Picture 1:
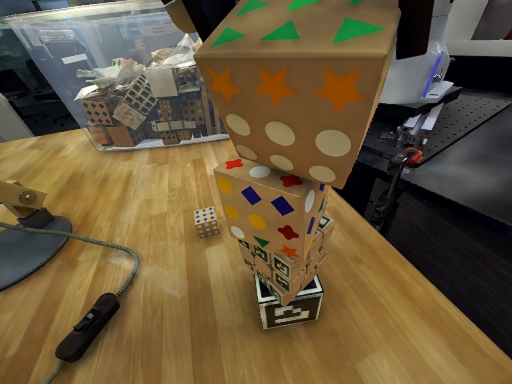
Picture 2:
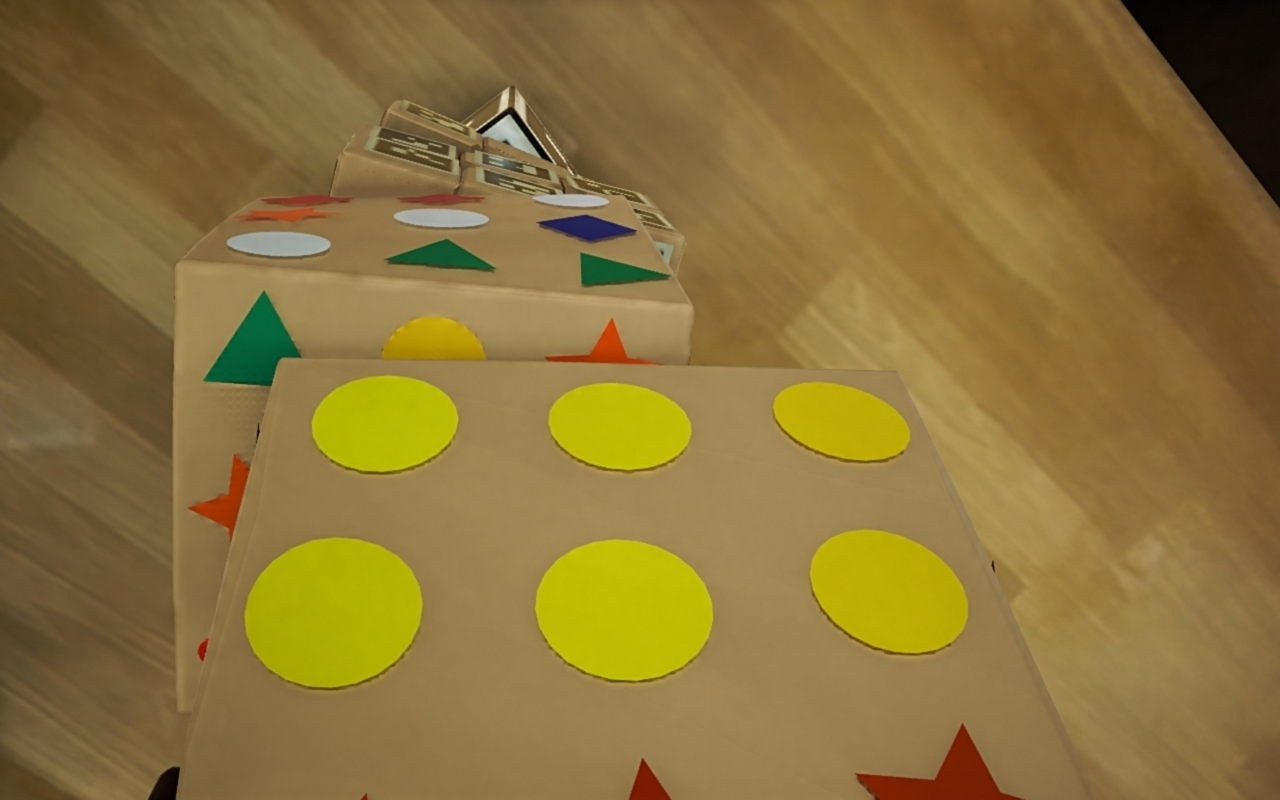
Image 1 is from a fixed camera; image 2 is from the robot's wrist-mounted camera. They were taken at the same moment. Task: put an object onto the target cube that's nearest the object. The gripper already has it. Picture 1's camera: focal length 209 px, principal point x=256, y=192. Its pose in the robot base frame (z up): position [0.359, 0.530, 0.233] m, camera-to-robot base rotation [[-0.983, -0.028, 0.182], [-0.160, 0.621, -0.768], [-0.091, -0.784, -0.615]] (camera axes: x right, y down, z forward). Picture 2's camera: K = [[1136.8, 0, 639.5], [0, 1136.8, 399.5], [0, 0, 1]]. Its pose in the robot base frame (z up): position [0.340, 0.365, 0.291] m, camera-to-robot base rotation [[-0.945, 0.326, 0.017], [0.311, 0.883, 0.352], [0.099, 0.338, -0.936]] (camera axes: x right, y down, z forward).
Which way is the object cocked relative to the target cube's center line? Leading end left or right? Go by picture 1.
Right

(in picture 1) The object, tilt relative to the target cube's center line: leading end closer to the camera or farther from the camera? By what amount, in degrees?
Farther, 22°

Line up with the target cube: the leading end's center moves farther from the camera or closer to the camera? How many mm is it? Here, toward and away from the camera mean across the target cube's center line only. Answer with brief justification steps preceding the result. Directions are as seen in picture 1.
Picture 1: leading end at x=307, y=133, target cube at x=277, y=156
Picture 2: leading end at x=575, y=561, target cube at x=424, y=523
Let g be the gap along the axis, d the offset away from picture 1's camera, and s the offset to the right in picture 1
s ≈ 16.6 mm
In picture 1 it looks 11.4 mm out along the axis: 0.88 g + 0.48 d - 0.04 s = 11.4
In picture 2 it looks 1.5 mm out along the axis: 0.44 g - 0.76 d - 0.48 s = 1.5
Solving: g = 15.6 mm, d = -3.4 mm
=> Farther, 3.4 mm

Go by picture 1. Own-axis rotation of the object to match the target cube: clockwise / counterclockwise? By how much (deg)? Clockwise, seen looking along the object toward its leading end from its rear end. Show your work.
Across its leading end, its midline runs from x=262, y=123 to x=361, y=145
Matched to the target cube, that would run from x=263, y=122 to x=361, y=146
So it's rolled about 2° counterclockwise
=> Clockwise, 2°
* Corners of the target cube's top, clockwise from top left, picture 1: x=211, y=167, x=263, y=132, x=339, y=145, x=300, y=196
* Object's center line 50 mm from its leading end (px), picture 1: x=304, y=24
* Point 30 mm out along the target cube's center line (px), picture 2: x=398, y=668
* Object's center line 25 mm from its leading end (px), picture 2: x=601, y=781
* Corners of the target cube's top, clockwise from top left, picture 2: x=164, y=260, x=698, y=309, x=638, y=739, x=172, y=720
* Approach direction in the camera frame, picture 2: [-0.10, -0.34, 0.94]
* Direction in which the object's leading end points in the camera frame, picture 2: [-0.13, -0.67, 0.73]
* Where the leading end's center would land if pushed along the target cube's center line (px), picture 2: x=569, y=498
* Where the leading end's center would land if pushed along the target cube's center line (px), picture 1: x=305, y=158

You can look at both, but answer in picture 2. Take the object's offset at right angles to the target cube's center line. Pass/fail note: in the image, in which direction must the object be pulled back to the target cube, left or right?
Left

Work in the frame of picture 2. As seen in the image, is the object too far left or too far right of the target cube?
Too far right
